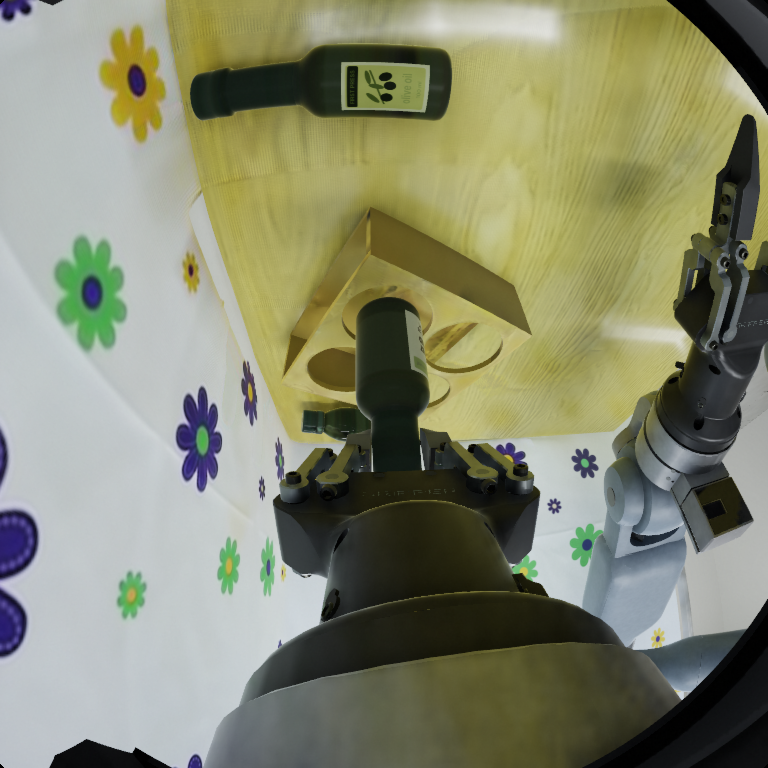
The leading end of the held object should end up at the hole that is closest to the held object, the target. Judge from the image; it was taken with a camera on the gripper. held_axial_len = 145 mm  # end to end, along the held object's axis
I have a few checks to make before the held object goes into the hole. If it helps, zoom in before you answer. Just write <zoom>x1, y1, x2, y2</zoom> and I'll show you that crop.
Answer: <zoom>200, 240, 510, 550</zoom>
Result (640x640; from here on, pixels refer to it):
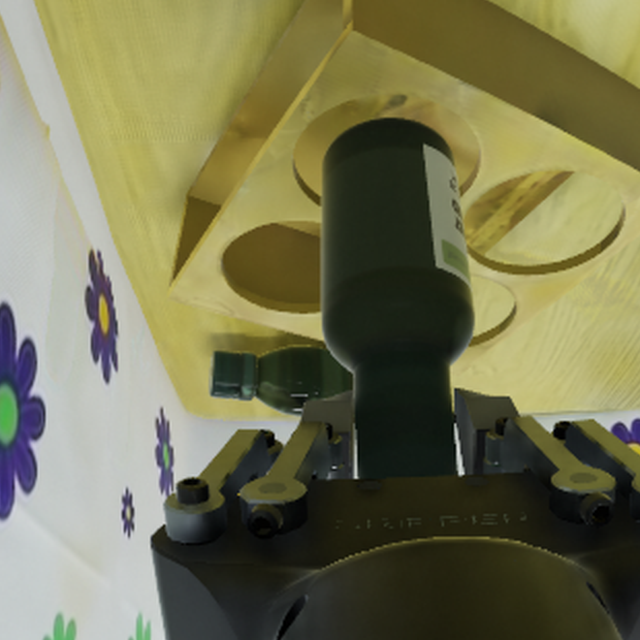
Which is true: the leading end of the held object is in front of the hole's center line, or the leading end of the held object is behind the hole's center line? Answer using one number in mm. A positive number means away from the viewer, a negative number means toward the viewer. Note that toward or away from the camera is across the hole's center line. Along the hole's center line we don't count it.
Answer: -7
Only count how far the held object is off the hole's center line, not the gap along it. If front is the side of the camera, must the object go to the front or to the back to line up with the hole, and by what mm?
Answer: To the back, 7 mm.
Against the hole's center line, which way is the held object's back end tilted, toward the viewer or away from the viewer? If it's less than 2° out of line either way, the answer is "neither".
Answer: neither
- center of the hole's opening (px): (387, 164)
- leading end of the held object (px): (387, 157)
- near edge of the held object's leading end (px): (385, 114)
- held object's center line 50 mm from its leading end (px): (395, 274)
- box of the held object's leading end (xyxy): [326, 114, 447, 195]
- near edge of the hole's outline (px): (383, 94)
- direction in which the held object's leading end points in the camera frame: [-0.04, -0.85, 0.53]
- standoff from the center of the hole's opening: 3 mm
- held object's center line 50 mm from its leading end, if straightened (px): (393, 272)
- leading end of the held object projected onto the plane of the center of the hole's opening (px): (387, 151)
